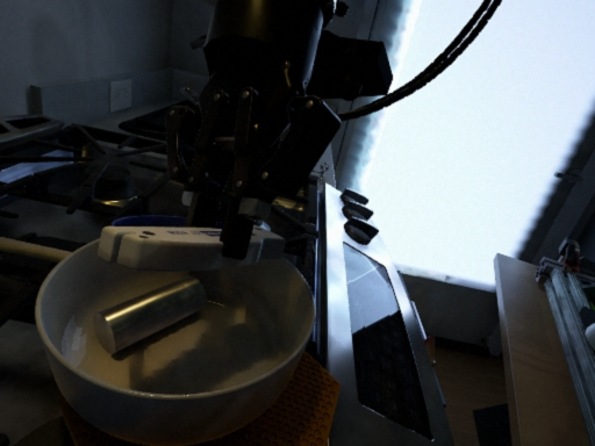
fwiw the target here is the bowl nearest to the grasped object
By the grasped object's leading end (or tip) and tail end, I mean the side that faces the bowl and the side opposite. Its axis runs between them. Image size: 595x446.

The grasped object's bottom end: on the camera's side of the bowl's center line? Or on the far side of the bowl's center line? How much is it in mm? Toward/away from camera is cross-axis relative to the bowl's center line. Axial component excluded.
Far side, 8.0 mm

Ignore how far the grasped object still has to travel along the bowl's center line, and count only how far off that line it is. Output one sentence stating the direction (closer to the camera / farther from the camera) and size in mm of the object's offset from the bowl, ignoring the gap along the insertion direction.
The object is 8.0 mm farther from the camera.

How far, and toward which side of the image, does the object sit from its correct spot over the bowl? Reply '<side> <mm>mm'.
right 3.2mm

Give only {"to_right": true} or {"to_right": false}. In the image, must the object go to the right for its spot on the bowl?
{"to_right": false}

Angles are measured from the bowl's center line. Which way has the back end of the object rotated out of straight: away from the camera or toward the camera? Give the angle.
Away from the camera, 16°

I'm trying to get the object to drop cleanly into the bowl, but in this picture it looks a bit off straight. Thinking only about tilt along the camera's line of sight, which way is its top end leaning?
Away from the camera

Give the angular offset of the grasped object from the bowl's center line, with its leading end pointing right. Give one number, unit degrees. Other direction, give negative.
-7

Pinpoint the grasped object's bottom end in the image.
(199, 252)

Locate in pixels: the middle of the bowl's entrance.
(190, 286)

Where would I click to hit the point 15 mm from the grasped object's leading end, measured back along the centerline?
(204, 231)

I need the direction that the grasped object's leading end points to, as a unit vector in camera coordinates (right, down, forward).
[-0.26, 0.96, 0.13]

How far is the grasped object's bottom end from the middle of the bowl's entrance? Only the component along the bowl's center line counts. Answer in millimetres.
23.1 mm

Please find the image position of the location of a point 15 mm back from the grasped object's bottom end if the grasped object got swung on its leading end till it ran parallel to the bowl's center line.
(201, 233)

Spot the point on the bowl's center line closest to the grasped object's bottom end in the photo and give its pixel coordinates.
(193, 258)

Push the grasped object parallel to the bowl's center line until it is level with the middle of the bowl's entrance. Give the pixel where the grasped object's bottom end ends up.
(196, 280)
